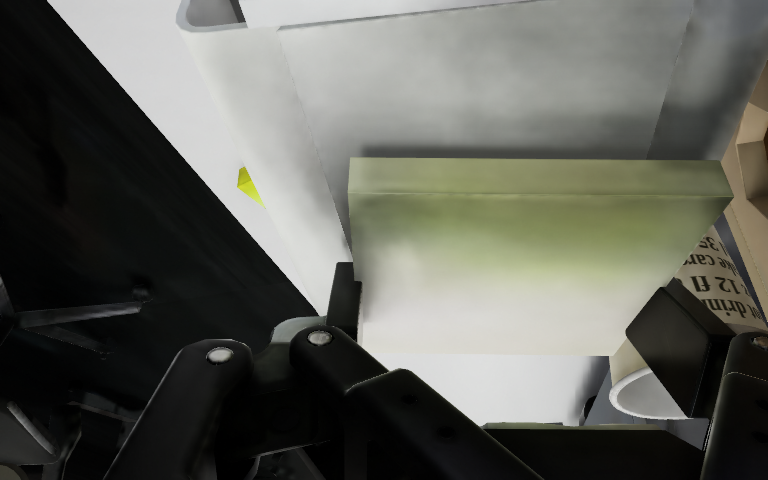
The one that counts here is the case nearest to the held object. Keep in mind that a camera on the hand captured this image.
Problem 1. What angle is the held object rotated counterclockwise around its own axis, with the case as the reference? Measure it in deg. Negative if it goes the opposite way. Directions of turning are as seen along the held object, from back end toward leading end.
-8

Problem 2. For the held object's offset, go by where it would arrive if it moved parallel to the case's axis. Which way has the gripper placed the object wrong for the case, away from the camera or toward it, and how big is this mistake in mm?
Away from the camera, 17 mm.

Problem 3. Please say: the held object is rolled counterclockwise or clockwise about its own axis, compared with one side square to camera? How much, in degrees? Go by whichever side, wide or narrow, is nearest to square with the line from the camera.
13 degrees clockwise

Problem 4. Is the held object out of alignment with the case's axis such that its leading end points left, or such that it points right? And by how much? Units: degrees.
0 degrees
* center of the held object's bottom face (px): (503, 258)
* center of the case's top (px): (494, 204)
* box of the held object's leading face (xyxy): [348, 156, 719, 327]
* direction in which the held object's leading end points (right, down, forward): [0.02, -0.82, 0.58]
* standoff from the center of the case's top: 5 mm
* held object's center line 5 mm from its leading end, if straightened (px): (505, 275)
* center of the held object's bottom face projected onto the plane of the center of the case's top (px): (502, 243)
